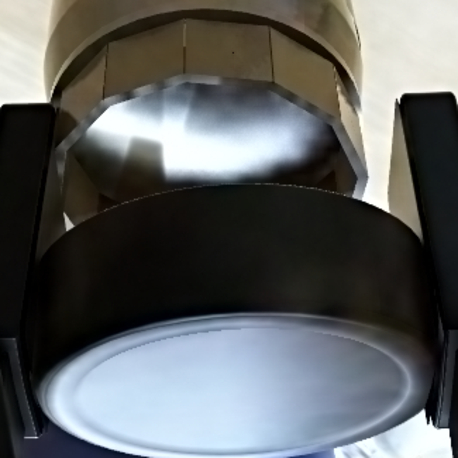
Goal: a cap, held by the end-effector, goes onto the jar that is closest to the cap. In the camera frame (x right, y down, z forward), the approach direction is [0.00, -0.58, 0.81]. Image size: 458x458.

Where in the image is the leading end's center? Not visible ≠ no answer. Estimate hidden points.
[231, 277]

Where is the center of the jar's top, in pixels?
[205, 194]

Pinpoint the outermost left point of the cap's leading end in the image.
[36, 285]

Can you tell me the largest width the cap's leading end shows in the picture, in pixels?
391 px

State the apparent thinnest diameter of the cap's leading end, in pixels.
184 px

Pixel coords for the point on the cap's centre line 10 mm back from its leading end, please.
[236, 356]

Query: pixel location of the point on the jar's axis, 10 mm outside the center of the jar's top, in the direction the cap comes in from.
[206, 254]

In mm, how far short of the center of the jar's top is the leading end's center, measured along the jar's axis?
13.6 mm

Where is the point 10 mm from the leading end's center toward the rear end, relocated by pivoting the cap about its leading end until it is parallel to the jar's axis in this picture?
[234, 347]

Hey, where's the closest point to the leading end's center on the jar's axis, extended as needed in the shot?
[206, 277]

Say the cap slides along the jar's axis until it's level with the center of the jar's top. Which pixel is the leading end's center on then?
[229, 194]

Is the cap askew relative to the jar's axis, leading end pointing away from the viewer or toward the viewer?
toward

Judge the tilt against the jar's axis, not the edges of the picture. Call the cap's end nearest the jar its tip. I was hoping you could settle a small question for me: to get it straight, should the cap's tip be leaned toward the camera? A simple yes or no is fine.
No

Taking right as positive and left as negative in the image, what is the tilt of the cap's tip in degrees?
-2°

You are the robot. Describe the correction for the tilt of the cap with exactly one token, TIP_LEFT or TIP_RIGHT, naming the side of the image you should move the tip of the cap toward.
TIP_RIGHT
